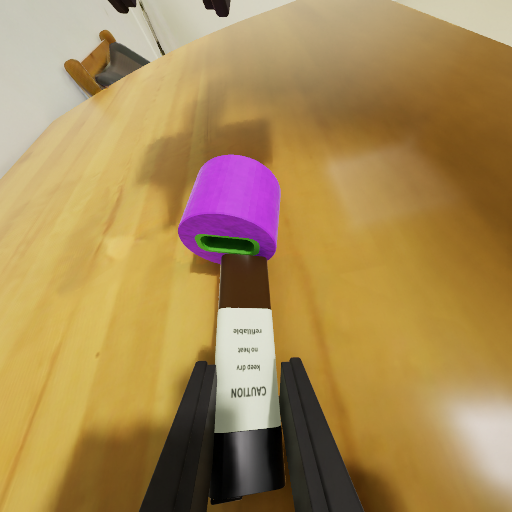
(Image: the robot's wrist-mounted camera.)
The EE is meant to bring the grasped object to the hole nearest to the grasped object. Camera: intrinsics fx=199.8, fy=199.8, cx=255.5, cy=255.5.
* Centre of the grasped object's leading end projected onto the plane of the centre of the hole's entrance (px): (245, 254)
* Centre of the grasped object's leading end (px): (244, 260)
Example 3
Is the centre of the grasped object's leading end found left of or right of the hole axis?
Right
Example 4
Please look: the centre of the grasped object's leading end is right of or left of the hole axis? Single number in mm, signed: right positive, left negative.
+10
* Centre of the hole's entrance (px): (227, 245)
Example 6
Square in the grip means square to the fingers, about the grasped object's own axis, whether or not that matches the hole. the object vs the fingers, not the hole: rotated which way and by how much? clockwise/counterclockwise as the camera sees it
clockwise, 11°
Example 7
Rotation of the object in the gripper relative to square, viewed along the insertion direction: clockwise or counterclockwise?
Clockwise
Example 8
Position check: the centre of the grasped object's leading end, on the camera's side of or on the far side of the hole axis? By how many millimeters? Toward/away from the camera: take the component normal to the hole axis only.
Far side, 6 mm
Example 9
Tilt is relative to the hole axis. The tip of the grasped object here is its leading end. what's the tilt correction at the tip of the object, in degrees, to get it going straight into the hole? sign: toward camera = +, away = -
+4°
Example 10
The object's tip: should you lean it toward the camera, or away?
toward
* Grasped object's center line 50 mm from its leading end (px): (245, 369)
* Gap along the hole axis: 4 mm
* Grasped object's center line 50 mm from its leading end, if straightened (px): (226, 368)
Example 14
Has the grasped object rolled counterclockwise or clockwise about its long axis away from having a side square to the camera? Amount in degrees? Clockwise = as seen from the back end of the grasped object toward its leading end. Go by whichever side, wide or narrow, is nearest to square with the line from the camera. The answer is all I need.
Clockwise, 11 degrees
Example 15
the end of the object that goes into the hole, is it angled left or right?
left
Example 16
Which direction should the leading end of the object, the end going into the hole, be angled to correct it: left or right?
right
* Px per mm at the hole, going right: 2.0
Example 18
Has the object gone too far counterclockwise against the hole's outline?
No
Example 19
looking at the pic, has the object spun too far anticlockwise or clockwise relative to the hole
clockwise
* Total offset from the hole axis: 11 mm
